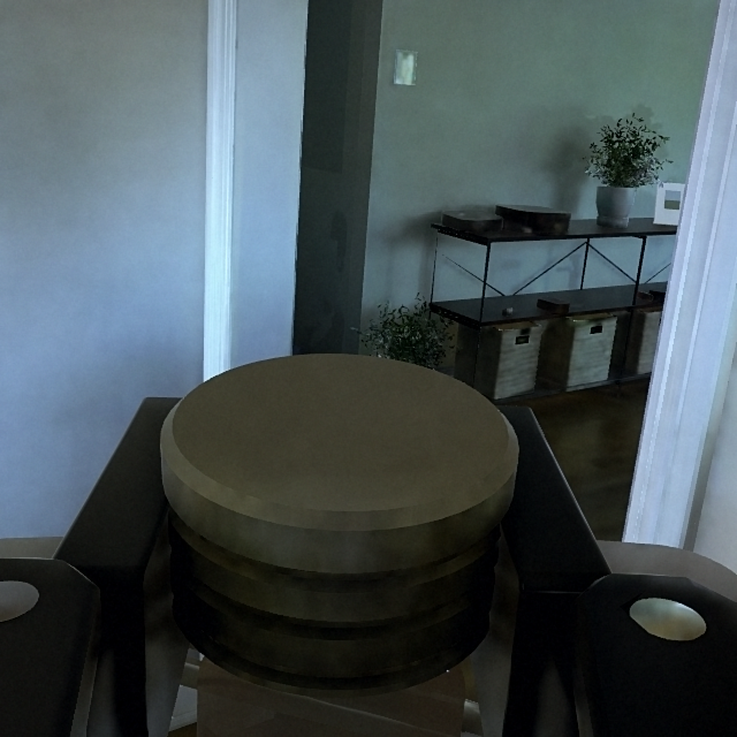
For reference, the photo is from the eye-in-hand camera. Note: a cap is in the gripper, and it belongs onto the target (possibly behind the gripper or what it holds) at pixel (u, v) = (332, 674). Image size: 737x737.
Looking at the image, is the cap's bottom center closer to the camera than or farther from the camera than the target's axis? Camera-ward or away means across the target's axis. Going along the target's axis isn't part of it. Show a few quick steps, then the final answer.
Bottom at [334, 577], target at [332, 674]
Gap along the axis ≈ 8.0 mm
Pushed straight on, it lands at [330, 649]
Its miss has a component of 24.6 px farther from the camera
Scale that way ≈ 6.53 px/mm
Offset = 24.6 / 6.53 = 3.8 mm
So: Farther
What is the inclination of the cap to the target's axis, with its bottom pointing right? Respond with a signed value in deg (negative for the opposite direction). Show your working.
Bottom at [334, 577]
10 mm back along its center line: [338, 486]
If it were straight, that would be at [341, 481]
The difference has a component of 2.0 px left
At about 11.0 px/mm, that's 2.0 / 11.0 = 0.2 mm
Its top leans asin(0.2 / 10) = 1° that way, so its bottom points right
So: 1
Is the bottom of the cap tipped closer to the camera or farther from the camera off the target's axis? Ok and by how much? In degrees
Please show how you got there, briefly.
If it were straight, the cap would be seen about 59° from end-on
It's seen about 52° from end-on
Its top leans 59 - 52 = 7° closer to the camera, so its bottom points farther from the camera
So: Farther, 7 degrees
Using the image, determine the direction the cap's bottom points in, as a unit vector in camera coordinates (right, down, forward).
[-0.05, 0.91, 0.41]
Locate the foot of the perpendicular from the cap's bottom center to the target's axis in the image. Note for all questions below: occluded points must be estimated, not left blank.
[337, 599]
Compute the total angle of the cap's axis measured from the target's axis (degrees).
6 degrees
